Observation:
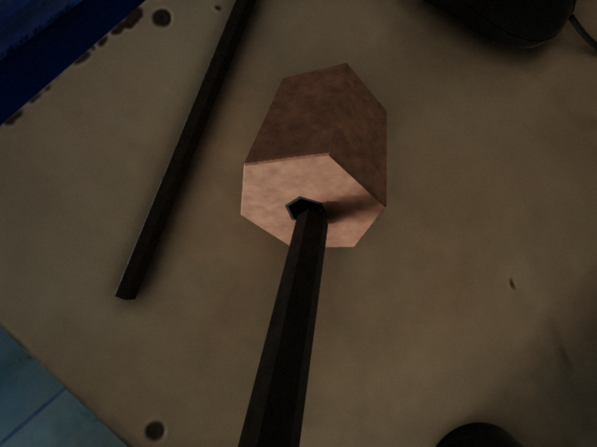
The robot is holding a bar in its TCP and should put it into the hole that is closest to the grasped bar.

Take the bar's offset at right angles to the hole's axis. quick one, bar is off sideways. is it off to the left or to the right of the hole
to the right
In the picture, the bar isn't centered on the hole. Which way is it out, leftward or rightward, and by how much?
Rightward, 2.6 mm
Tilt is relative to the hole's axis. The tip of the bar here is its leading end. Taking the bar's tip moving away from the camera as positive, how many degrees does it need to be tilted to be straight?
-10.4°
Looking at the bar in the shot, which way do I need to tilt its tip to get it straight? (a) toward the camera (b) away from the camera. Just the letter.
a
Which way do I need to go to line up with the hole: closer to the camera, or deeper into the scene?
Closer to the camera.
